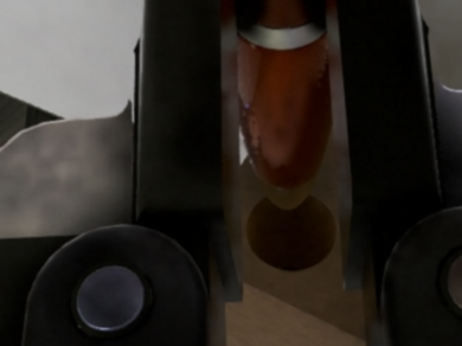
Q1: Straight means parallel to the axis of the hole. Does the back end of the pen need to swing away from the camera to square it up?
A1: Yes

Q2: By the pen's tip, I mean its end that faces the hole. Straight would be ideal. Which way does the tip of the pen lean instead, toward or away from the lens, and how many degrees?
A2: Away from the lens, 6.7°

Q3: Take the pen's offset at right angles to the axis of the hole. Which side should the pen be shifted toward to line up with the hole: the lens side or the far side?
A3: the lens side

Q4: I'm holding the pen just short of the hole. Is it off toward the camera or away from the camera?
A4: It's off away from the camera.

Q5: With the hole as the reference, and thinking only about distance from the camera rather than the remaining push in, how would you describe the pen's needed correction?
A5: Closer to the camera

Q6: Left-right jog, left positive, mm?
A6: -0.6 mm

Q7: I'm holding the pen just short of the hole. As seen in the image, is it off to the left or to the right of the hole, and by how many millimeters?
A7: To the left, 0.6 mm

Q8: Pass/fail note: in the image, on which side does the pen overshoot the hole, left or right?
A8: Left
